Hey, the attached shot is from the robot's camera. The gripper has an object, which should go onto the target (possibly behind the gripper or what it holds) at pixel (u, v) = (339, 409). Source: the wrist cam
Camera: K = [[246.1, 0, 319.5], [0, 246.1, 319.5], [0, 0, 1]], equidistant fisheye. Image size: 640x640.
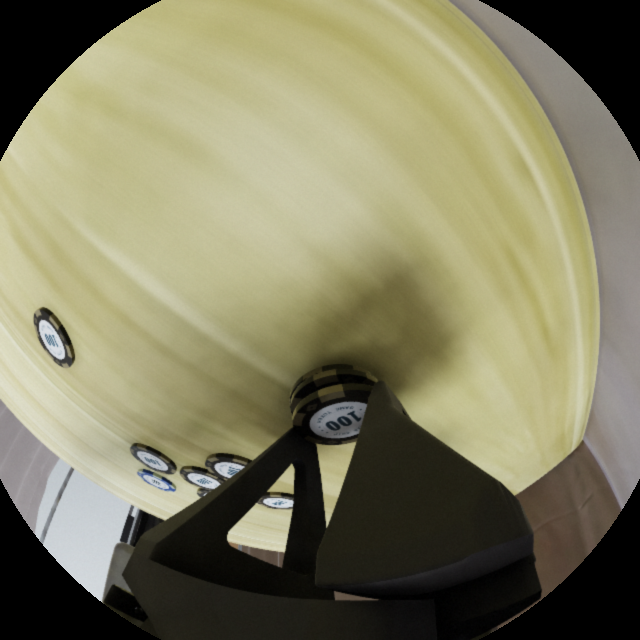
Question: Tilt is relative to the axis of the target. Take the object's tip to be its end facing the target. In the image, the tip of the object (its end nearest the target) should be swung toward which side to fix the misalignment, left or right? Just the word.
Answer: right

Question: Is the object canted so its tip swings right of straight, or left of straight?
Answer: Left

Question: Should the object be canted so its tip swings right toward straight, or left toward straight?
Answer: Right

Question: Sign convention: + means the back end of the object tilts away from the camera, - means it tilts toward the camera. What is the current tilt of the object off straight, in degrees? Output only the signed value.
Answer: +5

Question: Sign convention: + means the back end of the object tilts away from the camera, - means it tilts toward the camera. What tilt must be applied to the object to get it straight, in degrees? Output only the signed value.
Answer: -5

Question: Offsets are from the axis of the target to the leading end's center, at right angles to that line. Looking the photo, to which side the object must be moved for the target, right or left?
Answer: Left

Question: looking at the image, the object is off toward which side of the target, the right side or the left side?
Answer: the right side
